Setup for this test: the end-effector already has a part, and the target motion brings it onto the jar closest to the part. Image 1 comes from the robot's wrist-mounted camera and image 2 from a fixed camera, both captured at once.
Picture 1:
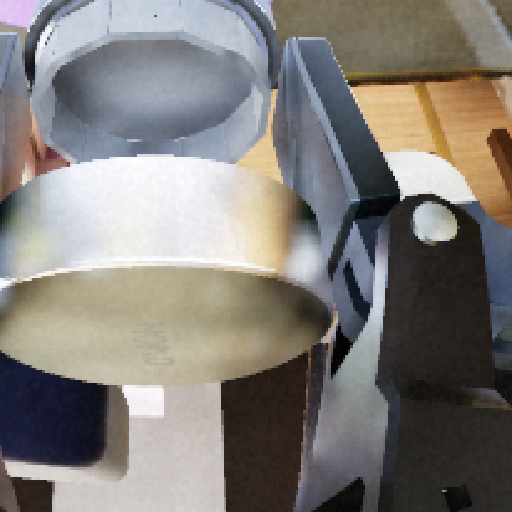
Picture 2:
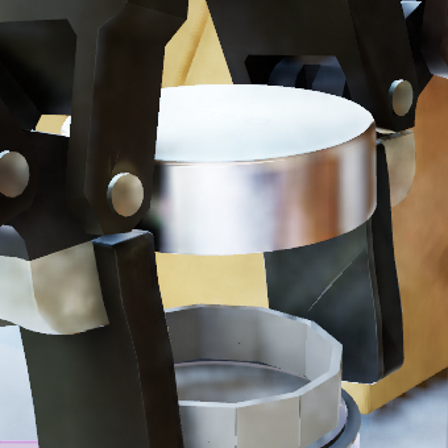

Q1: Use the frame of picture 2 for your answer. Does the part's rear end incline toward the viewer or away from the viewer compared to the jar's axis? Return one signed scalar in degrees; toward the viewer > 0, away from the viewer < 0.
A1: -2
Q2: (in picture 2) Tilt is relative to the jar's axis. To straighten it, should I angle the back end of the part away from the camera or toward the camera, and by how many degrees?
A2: Toward the camera, 2 degrees
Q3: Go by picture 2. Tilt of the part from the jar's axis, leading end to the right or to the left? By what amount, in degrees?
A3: 2° right
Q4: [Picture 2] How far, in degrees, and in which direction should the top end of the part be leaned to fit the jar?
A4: 2° to the right
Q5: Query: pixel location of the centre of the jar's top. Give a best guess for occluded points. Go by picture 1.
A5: (151, 120)
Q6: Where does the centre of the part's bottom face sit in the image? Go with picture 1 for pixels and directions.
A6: (153, 255)
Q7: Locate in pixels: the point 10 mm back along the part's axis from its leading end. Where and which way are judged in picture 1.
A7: (153, 324)
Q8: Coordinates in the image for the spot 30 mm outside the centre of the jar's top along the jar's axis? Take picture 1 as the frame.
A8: (150, 304)
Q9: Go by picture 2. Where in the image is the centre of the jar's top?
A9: (216, 352)
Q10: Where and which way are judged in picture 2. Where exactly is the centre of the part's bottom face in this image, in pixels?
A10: (222, 206)
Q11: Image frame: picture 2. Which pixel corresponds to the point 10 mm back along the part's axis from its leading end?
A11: (220, 137)
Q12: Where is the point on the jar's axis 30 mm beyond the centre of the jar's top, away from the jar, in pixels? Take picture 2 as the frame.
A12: (217, 155)
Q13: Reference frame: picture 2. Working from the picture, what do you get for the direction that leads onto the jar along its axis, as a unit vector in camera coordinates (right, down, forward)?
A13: [-0.05, 0.91, 0.41]
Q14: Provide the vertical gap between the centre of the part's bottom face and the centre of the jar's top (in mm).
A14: 22.7
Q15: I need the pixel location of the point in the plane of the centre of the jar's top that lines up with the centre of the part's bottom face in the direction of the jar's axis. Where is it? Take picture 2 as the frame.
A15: (222, 352)
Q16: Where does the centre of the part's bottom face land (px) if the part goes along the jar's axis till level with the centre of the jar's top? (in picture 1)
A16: (154, 123)
